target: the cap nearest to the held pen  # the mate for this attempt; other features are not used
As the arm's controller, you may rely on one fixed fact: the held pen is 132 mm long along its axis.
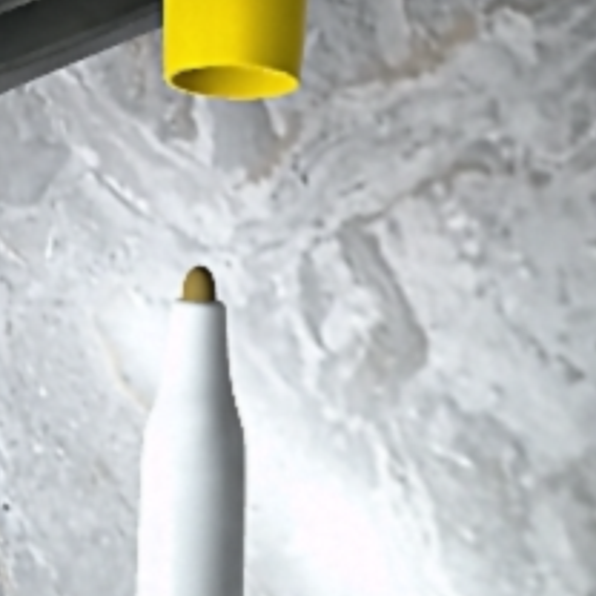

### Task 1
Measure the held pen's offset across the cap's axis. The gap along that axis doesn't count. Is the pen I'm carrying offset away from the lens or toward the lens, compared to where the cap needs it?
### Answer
It's offset toward the lens.
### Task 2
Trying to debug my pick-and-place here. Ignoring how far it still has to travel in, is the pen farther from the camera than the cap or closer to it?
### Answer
Closer
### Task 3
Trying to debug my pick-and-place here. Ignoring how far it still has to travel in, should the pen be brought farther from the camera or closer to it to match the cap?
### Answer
Farther
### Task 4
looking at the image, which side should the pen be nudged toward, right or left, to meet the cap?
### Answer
right
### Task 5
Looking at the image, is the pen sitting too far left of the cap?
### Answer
Yes
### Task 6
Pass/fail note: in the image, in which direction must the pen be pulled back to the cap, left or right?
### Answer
Right
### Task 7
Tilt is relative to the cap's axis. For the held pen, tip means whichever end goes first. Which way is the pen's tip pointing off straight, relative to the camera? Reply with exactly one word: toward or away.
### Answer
toward
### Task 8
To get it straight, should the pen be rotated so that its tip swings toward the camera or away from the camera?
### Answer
Away from the camera
